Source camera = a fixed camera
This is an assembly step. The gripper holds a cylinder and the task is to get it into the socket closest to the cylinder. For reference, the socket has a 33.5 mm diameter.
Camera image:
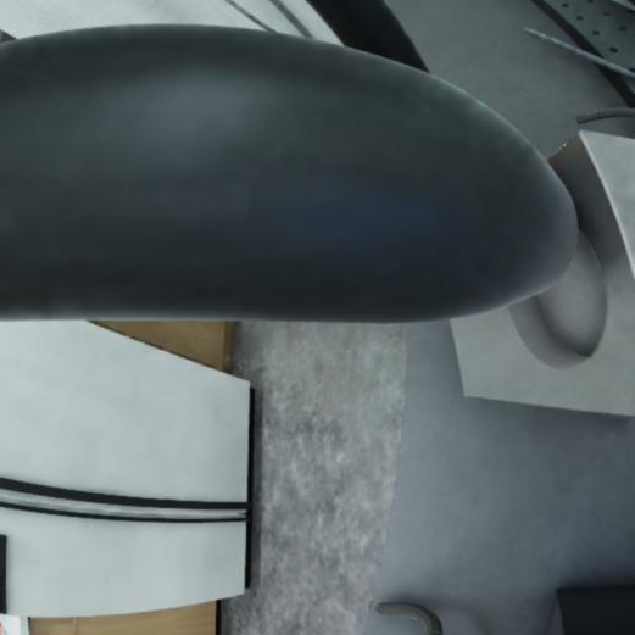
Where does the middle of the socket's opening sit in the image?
(548, 291)

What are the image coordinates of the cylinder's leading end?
(530, 231)

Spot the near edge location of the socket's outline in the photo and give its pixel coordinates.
(606, 287)

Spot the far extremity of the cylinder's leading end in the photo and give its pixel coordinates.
(488, 240)

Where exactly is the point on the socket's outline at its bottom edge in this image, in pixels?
(557, 369)

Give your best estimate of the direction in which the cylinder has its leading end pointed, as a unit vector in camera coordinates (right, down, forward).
[0.99, 0.01, 0.16]

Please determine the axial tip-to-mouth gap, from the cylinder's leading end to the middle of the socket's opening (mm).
5 mm

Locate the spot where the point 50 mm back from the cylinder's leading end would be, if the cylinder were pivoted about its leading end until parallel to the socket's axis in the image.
(290, 272)

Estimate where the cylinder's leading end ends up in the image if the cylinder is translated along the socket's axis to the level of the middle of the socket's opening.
(545, 230)

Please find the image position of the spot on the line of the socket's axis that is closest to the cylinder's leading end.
(534, 295)

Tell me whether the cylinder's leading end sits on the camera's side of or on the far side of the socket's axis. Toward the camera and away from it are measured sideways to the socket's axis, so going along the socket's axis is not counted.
camera's side

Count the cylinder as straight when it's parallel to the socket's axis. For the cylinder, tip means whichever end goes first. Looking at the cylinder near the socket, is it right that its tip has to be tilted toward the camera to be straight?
Yes

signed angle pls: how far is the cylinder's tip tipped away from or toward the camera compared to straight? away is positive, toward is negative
+13°

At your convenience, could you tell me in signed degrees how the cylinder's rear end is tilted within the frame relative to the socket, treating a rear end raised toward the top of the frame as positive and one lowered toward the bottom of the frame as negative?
+13°

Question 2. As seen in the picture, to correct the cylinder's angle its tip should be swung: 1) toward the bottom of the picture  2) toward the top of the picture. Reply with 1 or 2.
2

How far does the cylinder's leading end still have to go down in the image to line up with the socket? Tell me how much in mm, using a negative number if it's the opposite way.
13

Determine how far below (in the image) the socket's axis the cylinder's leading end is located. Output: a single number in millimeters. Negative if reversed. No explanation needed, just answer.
-13

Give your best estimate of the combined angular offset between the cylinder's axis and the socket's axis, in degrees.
19°
